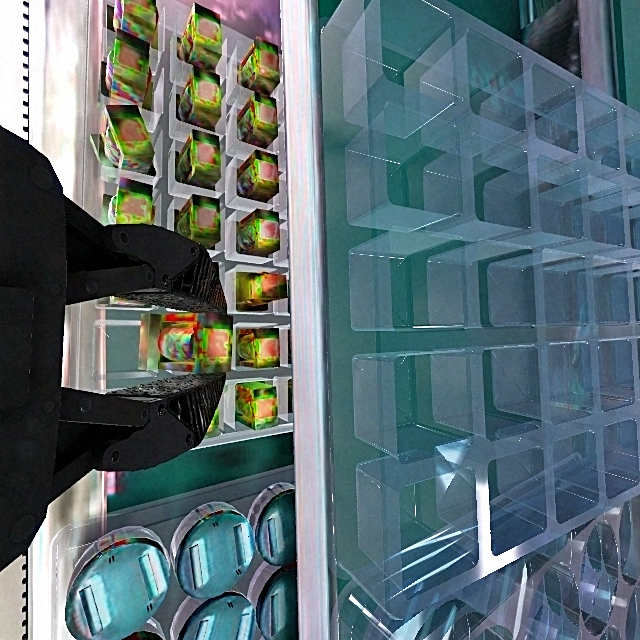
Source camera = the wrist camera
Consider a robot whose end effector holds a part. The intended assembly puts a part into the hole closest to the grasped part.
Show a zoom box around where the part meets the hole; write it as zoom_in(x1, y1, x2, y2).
zoom_in(70, 250, 260, 440)
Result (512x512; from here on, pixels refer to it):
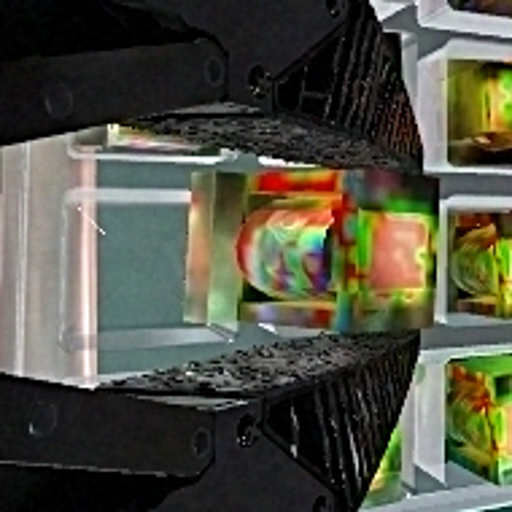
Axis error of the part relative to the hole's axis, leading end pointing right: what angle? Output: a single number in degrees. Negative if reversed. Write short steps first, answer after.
Leading end at [249, 247]
50 mm back along its center line: [393, 250]
If it were straight, that would be at [299, 248]
The difference has a component of 99.5 px right
At about 5.21 px/mm, that's 99.5 / 5.21 = 19.1 mm
Its rear end leans asin(19.1 / 50) = 22° that way, so its leading end points left
=> -22
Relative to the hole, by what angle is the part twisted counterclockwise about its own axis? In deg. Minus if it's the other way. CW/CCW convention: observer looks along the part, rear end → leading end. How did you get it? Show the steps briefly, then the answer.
Across its leading end, its midline runs from [246, 302] to [253, 191]
Matched to the hole, that would run from [248, 302] to [251, 191]
So it's rolled about 2° clockwise
=> -2
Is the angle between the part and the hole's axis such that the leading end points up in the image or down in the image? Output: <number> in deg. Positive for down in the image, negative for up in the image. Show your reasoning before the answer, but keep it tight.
Leading end at [249, 247]
50 mm back along its center line: [393, 250]
If it were straight, that would be at [299, 248]
The difference has a component of 3.1 px down in the image
At about 5.1 px/mm, that's 3.1 / 5.1 = 0.6 mm
Its rear end leans asin(0.6 / 50) = 1° that way, so its leading end points up in the image
=> -1
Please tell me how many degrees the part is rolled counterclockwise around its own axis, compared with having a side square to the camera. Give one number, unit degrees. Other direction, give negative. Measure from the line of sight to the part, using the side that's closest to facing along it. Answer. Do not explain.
0
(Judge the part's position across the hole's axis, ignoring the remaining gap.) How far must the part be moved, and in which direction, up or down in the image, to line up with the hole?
5.5 mm down
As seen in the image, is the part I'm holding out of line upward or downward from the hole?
upward
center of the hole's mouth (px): [154, 268]
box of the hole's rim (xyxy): [57, 187, 242, 354]
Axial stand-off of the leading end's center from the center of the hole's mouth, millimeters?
Unclear from nearly end-on: probably 14 to 42 mm. A look from the side would settle it.
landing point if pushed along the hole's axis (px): [224, 246]
